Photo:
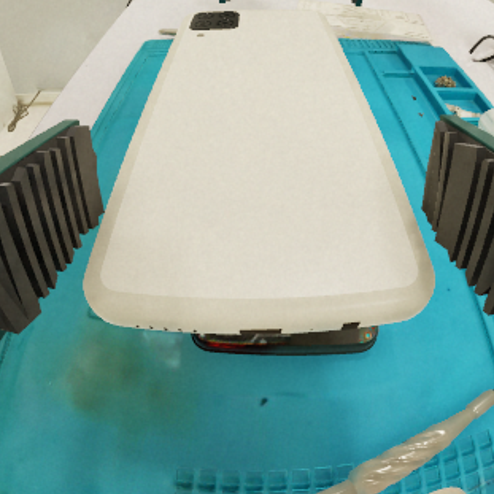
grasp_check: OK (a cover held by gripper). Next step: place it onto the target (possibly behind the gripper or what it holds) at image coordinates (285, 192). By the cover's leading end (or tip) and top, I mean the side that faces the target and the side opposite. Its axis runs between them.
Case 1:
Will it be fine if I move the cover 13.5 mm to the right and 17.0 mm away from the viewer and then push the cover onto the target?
No. Twist the cover 3° clockwise, as seen from its top. Then make that move, and guide it straight on.

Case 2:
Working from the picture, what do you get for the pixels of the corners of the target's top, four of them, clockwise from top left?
[229, 101], [336, 103], [382, 343], [187, 342]

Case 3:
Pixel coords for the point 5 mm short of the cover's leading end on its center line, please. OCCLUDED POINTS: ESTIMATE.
[256, 92]

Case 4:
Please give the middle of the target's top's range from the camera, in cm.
18.9 cm

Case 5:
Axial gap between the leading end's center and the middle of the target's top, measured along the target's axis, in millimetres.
65.0 mm

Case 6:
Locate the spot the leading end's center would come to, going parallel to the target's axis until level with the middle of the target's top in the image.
[257, 217]

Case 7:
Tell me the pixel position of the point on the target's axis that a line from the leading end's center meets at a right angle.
[292, 81]
